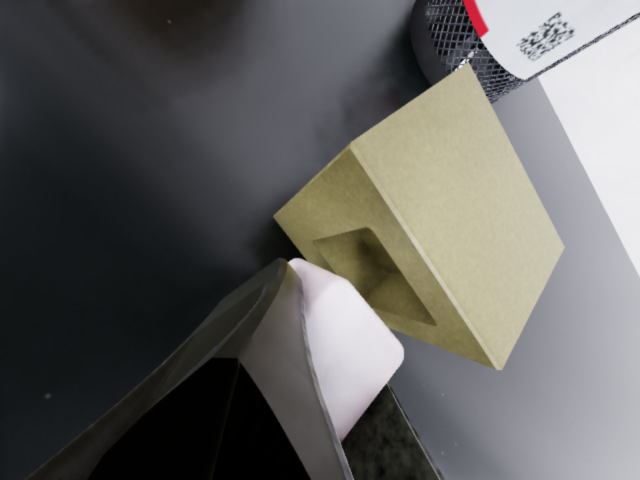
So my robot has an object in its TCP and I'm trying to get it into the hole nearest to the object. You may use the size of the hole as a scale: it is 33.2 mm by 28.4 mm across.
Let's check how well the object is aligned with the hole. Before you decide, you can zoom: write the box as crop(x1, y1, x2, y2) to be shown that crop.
crop(250, 160, 480, 390)
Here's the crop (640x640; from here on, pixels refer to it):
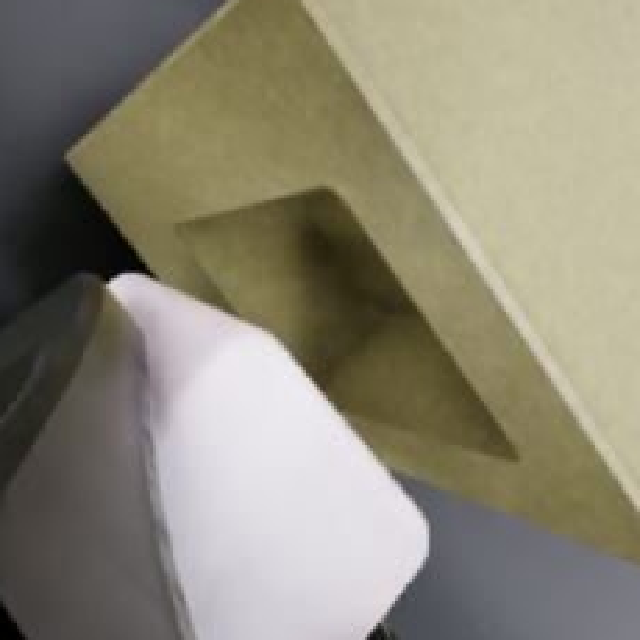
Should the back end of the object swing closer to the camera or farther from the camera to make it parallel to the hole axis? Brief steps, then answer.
If it were straight, the object would be seen about 74° from end-on
It's seen about 82° from end-on
Its back end leans 82 - 74 = 8° farther from the camera, so its leading end points closer to the camera
=> closer
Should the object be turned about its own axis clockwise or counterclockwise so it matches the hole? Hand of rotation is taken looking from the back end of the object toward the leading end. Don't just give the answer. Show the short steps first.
Across its leading end, its midline runs from (182, 283) to (333, 457)
Matched to the hole, that would run from (177, 281) to (341, 463)
So it's rolled about 6° clockwise
=> counterclockwise
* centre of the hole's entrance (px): (313, 322)
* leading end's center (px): (262, 375)
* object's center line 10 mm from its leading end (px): (189, 455)
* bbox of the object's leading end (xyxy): [133, 262, 447, 537]
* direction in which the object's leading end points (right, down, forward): [0.70, -0.67, 0.24]
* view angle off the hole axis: 67°
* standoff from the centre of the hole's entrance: 7.7 mm
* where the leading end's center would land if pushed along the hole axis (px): (314, 322)
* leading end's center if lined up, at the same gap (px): (262, 375)
